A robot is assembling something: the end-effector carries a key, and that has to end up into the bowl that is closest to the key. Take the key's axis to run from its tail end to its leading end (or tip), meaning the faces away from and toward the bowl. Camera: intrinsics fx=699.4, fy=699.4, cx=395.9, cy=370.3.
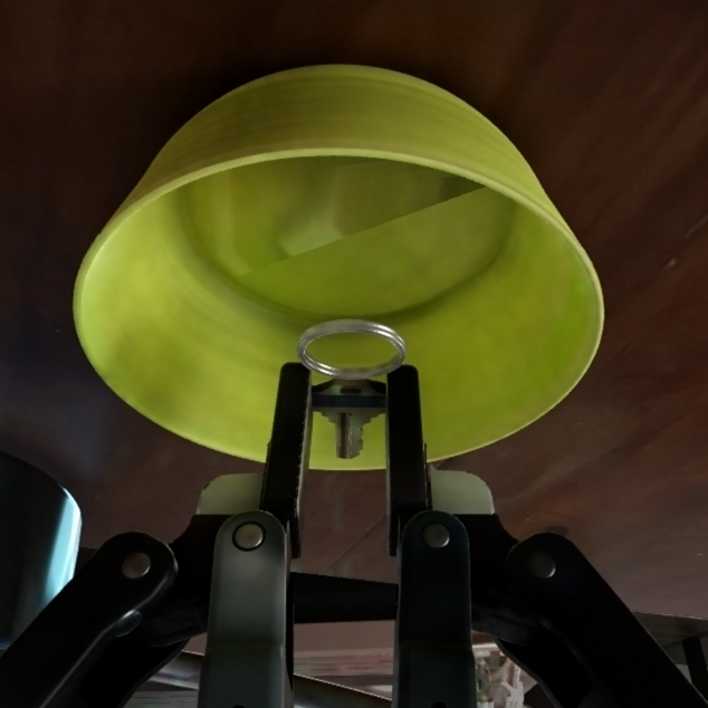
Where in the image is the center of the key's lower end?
[352, 370]

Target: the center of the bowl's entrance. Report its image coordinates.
[344, 356]

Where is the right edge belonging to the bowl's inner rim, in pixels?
[586, 360]

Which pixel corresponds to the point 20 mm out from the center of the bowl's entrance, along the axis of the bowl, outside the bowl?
[343, 430]

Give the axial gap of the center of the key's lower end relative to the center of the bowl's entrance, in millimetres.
8.4

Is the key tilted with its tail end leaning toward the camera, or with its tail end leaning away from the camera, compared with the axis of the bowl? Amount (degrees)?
8 deg away

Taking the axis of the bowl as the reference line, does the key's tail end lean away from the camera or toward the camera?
Away

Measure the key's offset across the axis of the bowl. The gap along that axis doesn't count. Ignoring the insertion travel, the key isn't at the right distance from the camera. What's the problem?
It's too close to the camera.
